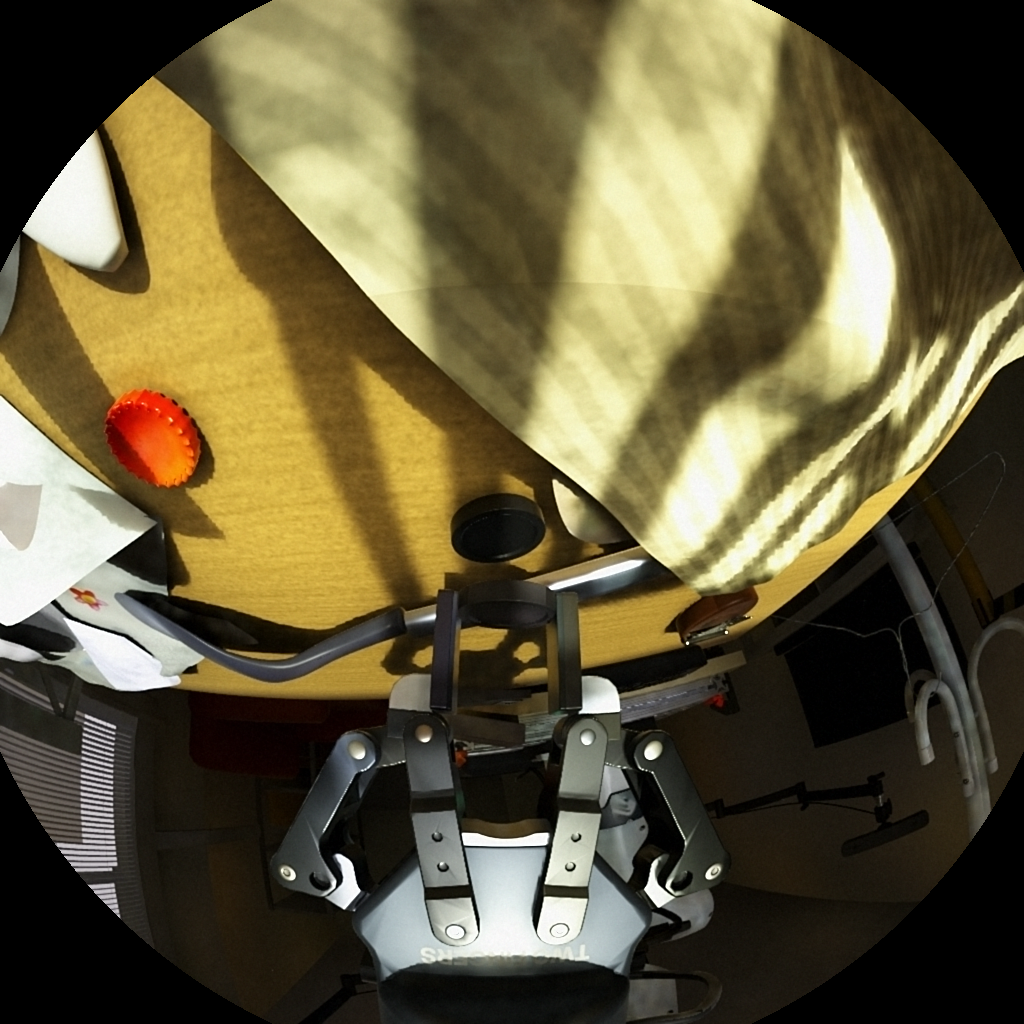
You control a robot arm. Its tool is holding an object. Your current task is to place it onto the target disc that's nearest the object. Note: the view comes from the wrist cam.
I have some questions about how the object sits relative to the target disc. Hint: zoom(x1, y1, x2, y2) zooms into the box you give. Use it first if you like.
zoom(410, 490, 570, 650)
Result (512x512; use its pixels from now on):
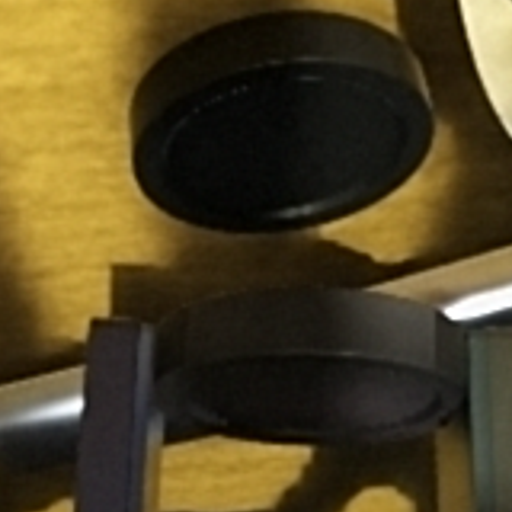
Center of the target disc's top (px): (285, 156)
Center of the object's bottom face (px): (311, 344)
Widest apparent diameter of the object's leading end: 319 px
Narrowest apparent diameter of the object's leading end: 106 px
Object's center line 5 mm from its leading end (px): (310, 391)
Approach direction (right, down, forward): [-0.16, -0.78, 0.60]
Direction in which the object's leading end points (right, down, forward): [0.01, -0.85, 0.53]
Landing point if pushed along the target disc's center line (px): (284, 186)

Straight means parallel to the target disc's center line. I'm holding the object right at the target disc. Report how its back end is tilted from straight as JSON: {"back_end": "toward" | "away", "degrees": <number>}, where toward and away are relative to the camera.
{"back_end": "away", "degrees": 5}

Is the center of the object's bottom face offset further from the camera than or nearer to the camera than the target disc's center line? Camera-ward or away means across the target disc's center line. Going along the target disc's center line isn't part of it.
Further

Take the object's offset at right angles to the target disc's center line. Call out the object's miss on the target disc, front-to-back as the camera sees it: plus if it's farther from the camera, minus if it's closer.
+6 mm

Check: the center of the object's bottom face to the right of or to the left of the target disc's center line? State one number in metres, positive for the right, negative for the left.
-0.001

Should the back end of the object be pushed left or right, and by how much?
Right, 10°

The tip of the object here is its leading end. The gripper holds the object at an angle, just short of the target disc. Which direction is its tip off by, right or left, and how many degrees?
Right, 10 degrees
